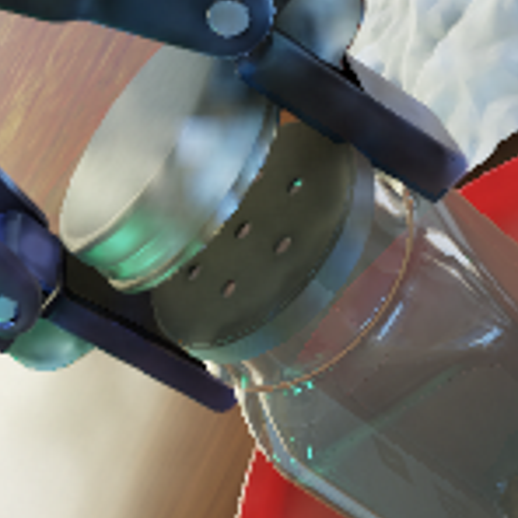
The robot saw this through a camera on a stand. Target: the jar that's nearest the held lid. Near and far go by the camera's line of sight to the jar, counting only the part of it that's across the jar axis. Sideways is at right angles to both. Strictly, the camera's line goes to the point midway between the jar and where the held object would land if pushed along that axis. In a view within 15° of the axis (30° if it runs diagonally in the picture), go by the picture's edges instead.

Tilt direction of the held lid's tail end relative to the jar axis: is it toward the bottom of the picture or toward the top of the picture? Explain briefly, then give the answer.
Leading end at (191, 175)
10 mm back along its center line: (141, 144)
If it were straight, that would be at (145, 142)
The difference has a component of 3.4 px toward the bottom of the picture
At about 6.31 px/mm, that's 3.4 / 6.31 = 0.5 mm
Its tail end leans asin(0.5 / 10) = 3° that way, so its leading end points toward the top of the picture
=> down
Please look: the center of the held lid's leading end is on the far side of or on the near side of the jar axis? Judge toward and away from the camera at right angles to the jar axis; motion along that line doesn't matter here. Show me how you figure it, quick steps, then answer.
Leading end at (191, 175), jar at (241, 228)
Gap along the axis ≈ 4.9 mm
Pushed straight on, it lands at (212, 191)
Its miss has a component of 45.3 px to the far side
Scale that way ≈ 3.08 px/mm
Offset = 45.3 / 3.08 = 14.7 mm
=> far side
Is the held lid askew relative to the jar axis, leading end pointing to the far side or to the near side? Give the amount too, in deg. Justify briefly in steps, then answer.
Leading end at (191, 175)
10 mm back along its center line: (141, 144)
If it were straight, that would be at (145, 142)
The difference has a component of 3.1 px to the far side
At about 2.48 px/mm, that's 3.1 / 2.48 = 1.2 mm
Its tail end leans asin(1.2 / 10) = 7° that way, so its leading end points to the near side
=> near side, 7°
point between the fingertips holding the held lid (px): (338, 275)
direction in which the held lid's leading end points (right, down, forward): [0.84, 0.49, 0.22]
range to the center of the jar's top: 16.8 cm
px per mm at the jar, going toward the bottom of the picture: 6.6
